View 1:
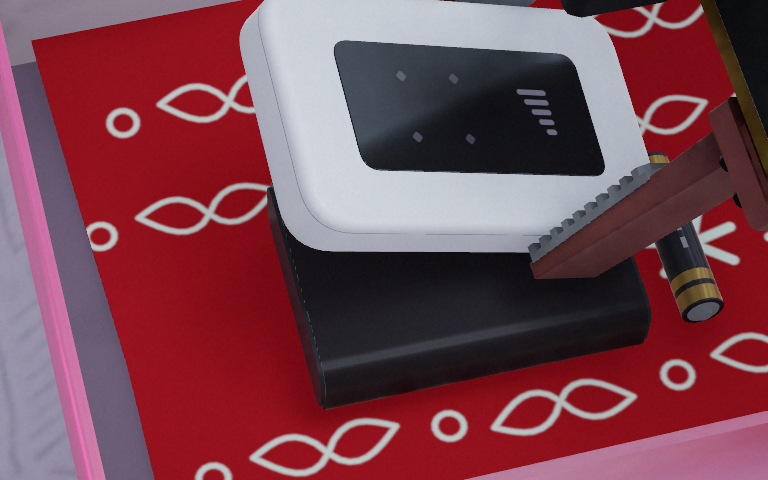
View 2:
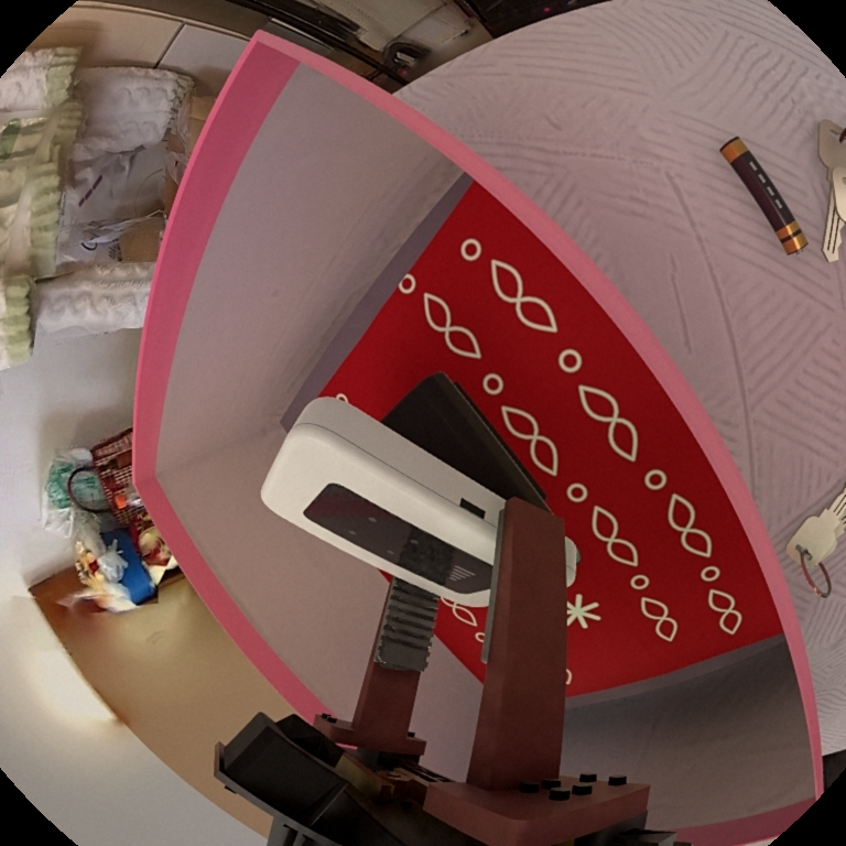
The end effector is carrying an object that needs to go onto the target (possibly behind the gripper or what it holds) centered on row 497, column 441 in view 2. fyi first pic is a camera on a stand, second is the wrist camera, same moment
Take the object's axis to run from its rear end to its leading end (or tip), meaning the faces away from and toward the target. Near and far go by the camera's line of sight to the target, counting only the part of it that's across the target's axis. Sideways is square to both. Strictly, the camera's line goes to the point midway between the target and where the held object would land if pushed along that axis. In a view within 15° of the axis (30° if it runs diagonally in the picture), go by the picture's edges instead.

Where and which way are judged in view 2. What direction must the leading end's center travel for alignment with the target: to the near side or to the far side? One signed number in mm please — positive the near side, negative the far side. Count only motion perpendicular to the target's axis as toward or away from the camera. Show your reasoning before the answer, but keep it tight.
View 2: leading end at (422, 512), target at (441, 497)
View 1: leading end at (439, 139), target at (457, 240)
Let g be the gap along the axis, d the offset away from view 2's camera, and s the offset downward in view 2
s ≈ -0.7 mm
In view 2 it looks 7.8 mm out along the axis: 0.65 g + 0.76 d = 7.8
In view 1 it looks 22.3 mm out along the axis: 0.53 g - 0.74 d + 0.41 s = 22.3
Solving: g = 26.0 mm, d = -11.9 mm
Answer: -11.9

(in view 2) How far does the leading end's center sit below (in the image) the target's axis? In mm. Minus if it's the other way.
-0.7

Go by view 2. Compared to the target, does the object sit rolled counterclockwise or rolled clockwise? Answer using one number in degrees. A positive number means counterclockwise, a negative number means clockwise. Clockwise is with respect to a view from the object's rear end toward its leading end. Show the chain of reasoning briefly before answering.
Across its leading end, its midline runs from (291, 435) to (526, 566)
Matched to the target, that would run from (293, 432) to (522, 567)
So it's rolled about 2° counterclockwise
Answer: +2

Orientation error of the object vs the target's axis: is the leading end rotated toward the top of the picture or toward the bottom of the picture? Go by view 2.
Up
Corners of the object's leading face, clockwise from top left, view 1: (227, 15), (573, 39), (639, 255), (286, 254)
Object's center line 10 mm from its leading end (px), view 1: (462, 118)
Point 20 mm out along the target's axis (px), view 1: (462, 193)
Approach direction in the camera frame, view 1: [-0.03, 0.53, 0.85]
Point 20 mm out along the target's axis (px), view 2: (414, 522)
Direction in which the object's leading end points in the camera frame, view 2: [0.25, -0.70, 0.66]
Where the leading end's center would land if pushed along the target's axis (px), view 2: (456, 479)
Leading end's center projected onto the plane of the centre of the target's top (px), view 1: (433, 201)
